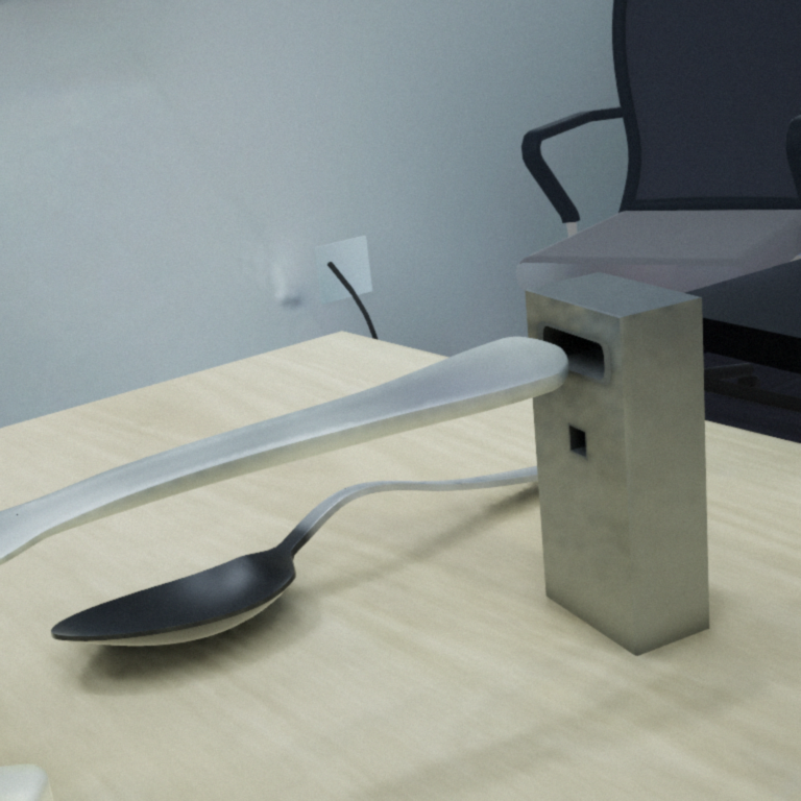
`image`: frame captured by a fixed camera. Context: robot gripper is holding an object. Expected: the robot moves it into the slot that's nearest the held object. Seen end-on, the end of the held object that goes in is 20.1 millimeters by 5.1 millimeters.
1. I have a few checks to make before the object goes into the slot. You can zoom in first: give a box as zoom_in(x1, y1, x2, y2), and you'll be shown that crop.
zoom_in(240, 180, 660, 600)
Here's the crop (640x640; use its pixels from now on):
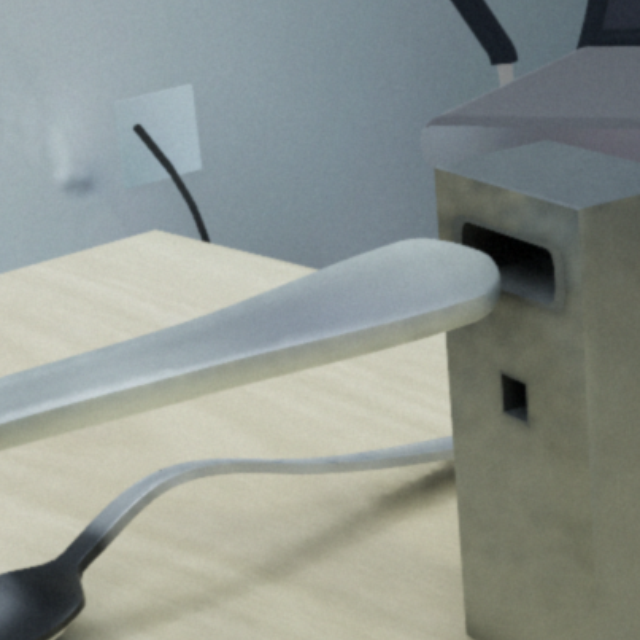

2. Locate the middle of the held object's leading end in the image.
[489, 265]

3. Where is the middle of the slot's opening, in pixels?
[506, 263]

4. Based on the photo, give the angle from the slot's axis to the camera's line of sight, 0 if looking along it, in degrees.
58 degrees

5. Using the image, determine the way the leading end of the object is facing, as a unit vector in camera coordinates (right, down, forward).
[0.88, -0.27, 0.38]

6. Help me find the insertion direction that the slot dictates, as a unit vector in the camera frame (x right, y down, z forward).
[0.89, -0.23, 0.41]

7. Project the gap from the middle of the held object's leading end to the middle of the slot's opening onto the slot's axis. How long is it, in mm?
3 mm

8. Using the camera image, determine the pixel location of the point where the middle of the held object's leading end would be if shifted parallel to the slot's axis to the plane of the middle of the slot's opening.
[507, 260]

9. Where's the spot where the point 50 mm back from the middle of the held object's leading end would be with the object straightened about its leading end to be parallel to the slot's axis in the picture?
[182, 343]

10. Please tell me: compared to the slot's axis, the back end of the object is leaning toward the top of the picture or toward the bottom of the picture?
Down

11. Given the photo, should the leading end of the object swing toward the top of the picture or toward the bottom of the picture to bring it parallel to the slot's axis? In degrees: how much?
Down, 3 degrees

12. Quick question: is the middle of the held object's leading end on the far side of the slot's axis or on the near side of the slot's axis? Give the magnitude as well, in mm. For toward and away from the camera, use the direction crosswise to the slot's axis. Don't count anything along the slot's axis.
0 mm

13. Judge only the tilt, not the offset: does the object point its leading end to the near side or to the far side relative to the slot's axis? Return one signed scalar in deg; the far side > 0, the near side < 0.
-1

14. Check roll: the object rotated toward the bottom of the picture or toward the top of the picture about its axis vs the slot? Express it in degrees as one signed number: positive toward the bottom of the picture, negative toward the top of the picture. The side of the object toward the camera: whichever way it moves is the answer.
14

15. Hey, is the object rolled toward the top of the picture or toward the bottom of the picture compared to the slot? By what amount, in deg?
Down, 14 degrees
